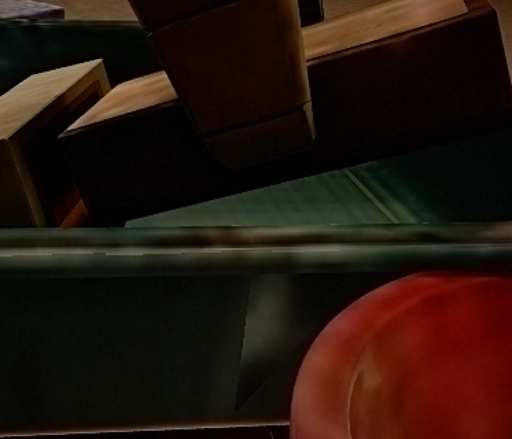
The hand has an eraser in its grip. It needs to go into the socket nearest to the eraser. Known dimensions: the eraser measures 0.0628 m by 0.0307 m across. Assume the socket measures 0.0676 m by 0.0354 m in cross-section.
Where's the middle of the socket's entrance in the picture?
[83, 165]
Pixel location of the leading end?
[104, 150]
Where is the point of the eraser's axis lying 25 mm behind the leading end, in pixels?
[173, 131]
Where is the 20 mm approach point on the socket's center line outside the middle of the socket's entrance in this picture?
[139, 154]
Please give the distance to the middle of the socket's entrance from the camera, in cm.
27.4 cm
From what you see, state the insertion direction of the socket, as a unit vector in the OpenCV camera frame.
[-0.94, 0.16, 0.30]
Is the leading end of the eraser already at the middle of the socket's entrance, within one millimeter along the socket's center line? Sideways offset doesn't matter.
no
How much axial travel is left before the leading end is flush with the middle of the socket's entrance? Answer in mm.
8 mm
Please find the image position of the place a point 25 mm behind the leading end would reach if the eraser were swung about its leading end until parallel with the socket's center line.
[175, 136]
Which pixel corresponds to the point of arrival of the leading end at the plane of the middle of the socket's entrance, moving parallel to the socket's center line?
[82, 155]
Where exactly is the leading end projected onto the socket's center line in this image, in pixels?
[105, 161]
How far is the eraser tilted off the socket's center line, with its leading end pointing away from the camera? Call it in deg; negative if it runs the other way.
3.4
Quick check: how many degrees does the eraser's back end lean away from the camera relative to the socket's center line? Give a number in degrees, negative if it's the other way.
-3.4
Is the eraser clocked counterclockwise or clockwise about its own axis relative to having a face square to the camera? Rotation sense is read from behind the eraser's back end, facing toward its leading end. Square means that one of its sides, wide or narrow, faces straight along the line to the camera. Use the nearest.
counterclockwise
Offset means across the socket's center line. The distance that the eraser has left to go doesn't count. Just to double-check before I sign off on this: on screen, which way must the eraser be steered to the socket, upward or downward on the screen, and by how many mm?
Downward, 4 mm
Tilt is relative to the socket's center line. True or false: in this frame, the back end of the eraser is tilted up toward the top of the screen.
True
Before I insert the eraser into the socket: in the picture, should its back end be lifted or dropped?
Dropped
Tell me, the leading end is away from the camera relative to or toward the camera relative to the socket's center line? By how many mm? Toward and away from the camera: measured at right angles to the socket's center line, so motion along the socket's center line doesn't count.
1 mm away
